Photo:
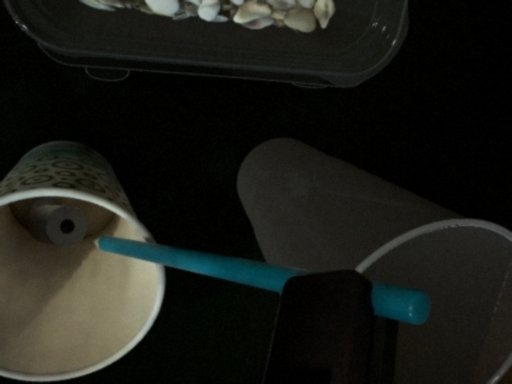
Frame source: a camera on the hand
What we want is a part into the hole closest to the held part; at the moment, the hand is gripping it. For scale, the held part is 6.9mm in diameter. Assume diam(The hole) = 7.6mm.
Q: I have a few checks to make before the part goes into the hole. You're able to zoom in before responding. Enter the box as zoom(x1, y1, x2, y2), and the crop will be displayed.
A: zoom(40, 190, 140, 290)
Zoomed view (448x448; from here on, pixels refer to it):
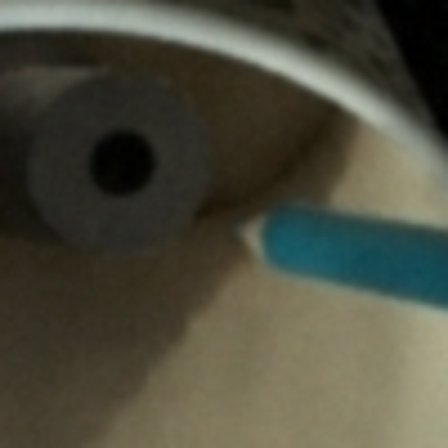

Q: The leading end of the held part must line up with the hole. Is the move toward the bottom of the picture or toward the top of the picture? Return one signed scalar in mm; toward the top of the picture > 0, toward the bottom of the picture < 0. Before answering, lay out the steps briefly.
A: Leading end at (240, 227), hole at (122, 163)
Gap along the axis ≈ 32.8 mm
Pushed straight in, it lands at (131, 209)
Its miss has a component of 44.1 px toward the bottom of the picture
Scale that way ≈ 8.81 px/mm
Offset = 44.1 / 8.81 = 5.0 mm
=> +5.0

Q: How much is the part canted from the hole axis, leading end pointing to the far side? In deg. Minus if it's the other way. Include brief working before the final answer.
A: If it were straight, the part would be seen about 22° from end-on
It's seen about 21° from end-on
Its rear end leans 22 - 21 = 1° to the near side, so its leading end points to the far side
=> +1

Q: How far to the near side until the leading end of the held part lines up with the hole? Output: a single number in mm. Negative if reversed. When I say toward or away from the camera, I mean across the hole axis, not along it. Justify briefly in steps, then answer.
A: Leading end at (240, 227), hole at (122, 163)
Gap along the axis ≈ 32.8 mm
Pushed straight in, it lands at (131, 209)
Its miss has a component of 17.3 px to the far side
Scale that way ≈ 8.74 px/mm
Offset = 17.3 / 8.74 = 2.0 mm
=> +2.0
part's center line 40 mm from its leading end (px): (405, 260)
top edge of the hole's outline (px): (128, 130)
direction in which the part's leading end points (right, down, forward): [-0.62, 0.00, 0.79]
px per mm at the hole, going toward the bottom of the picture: 8.8
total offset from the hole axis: 5.4 mm
